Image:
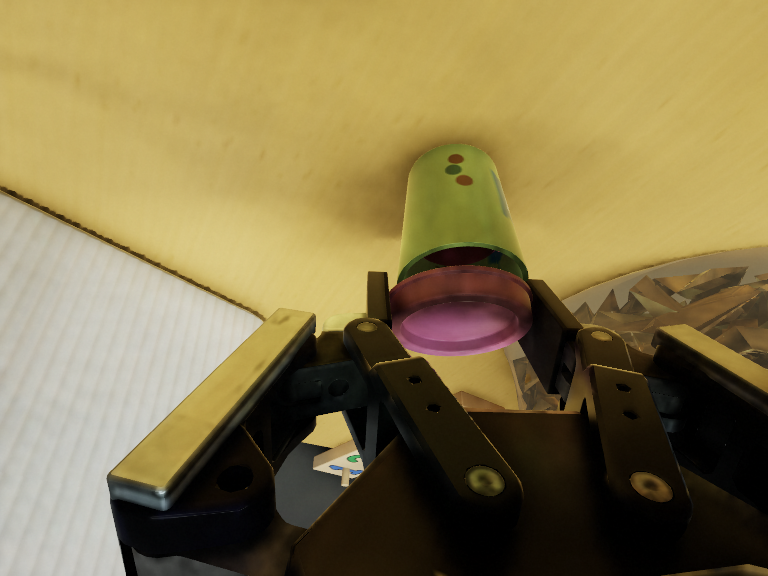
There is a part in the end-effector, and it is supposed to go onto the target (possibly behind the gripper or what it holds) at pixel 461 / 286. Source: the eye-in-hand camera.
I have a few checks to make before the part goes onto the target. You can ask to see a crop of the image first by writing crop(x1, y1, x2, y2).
crop(330, 190, 580, 440)
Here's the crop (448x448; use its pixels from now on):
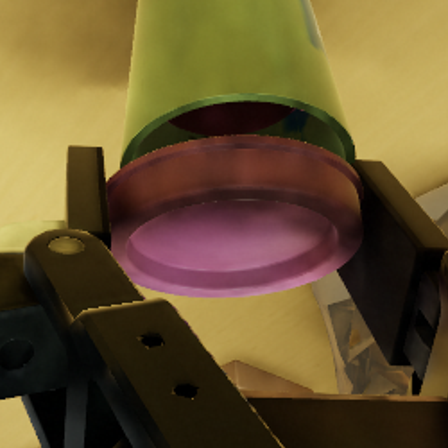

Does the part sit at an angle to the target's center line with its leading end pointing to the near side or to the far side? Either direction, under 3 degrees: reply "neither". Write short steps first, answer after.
Leading end at (226, 205)
10 mm back along its center line: (230, 253)
If it were straight, that would be at (230, 250)
The difference has a component of 3.5 px to the far side
At about 2.91 px/mm, that's 3.5 / 2.91 = 1.2 mm
Its rear end leans asin(1.2 / 10) = 7° that way, so its leading end points to the near side
=> Near side
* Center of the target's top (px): (236, 172)
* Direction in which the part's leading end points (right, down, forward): [0.00, -0.87, 0.50]
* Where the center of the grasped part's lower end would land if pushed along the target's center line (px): (224, 172)
